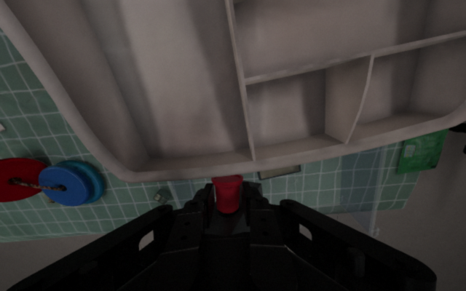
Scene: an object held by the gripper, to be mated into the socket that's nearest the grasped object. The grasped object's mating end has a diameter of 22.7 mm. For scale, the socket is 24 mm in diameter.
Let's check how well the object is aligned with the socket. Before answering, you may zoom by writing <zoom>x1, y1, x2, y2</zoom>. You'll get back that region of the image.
<zoom>180, 160, 280, 260</zoom>
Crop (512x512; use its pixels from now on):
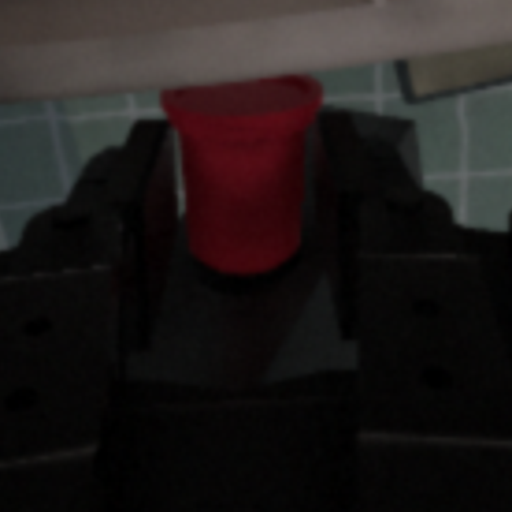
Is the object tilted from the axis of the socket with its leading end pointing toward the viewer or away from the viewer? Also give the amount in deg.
Toward, 13°
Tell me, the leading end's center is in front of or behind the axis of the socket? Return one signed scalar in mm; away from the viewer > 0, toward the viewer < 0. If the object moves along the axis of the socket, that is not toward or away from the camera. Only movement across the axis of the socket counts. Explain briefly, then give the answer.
Leading end at (244, 249), socket at (247, 244)
Gap along the axis ≈ 5.2 mm
Pushed straight in, it lands at (249, 271)
Its miss has a component of 26.1 px toward the viewer
Scale that way ≈ 3.85 px/mm
Offset = 26.1 / 3.85 = 6.8 mm
Answer: -6.8
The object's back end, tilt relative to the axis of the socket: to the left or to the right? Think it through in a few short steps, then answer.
Leading end at (244, 249)
30 mm back along its center line: (241, 90)
If it were straight, that would be at (213, 112)
The difference has a component of 33.8 px to the right
At about 5.66 px/mm, that's 33.8 / 5.66 = 6.0 mm
Its back end leans asin(6.0 / 30) = 12° that way, so its leading end points to the left
Answer: Right
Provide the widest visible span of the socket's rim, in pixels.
123 px
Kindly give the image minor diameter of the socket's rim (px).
88 px
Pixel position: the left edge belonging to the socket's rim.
(188, 262)
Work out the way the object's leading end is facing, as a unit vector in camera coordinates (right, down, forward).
[0.01, 1.00, 0.08]
